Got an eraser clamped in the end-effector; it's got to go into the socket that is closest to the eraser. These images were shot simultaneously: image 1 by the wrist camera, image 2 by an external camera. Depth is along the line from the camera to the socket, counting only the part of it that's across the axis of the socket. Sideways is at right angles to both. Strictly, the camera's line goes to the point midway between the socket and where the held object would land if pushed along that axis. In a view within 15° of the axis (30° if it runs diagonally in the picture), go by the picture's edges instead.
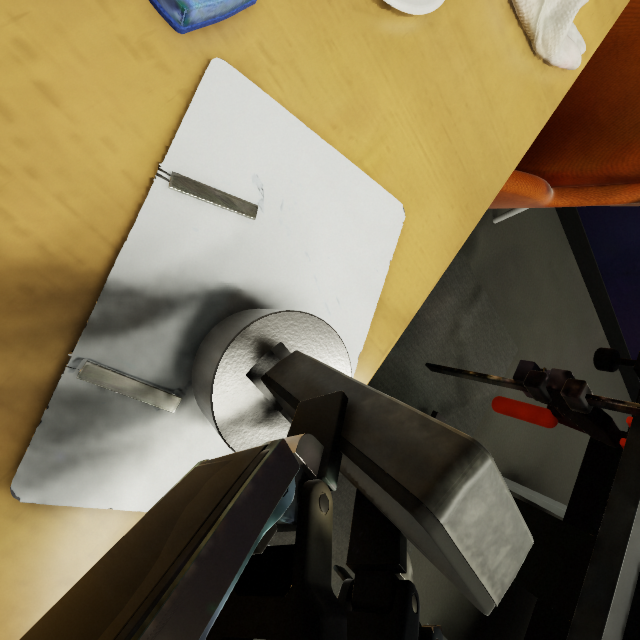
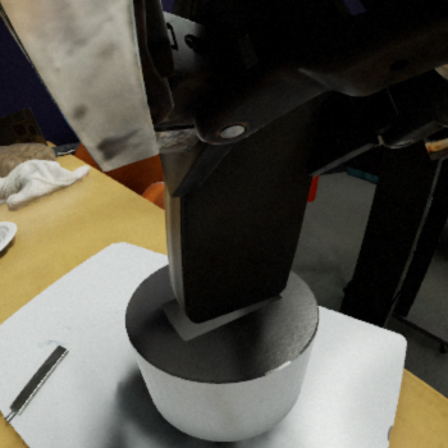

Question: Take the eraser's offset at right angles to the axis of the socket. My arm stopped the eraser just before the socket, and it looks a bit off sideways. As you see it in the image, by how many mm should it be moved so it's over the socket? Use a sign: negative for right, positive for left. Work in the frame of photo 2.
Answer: +3 mm
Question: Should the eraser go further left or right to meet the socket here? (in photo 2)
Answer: left
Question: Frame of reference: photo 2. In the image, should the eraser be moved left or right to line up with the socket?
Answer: Left
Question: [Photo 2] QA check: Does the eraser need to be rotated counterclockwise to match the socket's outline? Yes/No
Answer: Yes
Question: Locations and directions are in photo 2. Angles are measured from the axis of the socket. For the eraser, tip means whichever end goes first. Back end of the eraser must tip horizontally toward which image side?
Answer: Left
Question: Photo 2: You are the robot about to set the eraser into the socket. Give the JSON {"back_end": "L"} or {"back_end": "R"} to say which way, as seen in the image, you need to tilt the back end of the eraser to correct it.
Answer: {"back_end": "L"}
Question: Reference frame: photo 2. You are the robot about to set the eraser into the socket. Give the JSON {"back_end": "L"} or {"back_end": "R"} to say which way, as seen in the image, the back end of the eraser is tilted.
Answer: {"back_end": "R"}
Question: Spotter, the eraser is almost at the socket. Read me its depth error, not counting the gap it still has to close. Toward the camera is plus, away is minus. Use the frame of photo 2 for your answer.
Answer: -4 mm
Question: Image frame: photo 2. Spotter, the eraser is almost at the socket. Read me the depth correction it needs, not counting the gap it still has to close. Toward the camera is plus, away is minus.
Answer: +4 mm
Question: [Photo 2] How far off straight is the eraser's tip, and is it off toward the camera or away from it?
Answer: 4.3°, away from the camera
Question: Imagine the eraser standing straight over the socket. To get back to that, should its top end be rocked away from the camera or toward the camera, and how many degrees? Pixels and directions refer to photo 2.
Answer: Away from the camera, 4.3 degrees.
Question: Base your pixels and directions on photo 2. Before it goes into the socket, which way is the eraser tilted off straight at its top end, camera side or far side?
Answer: Camera side
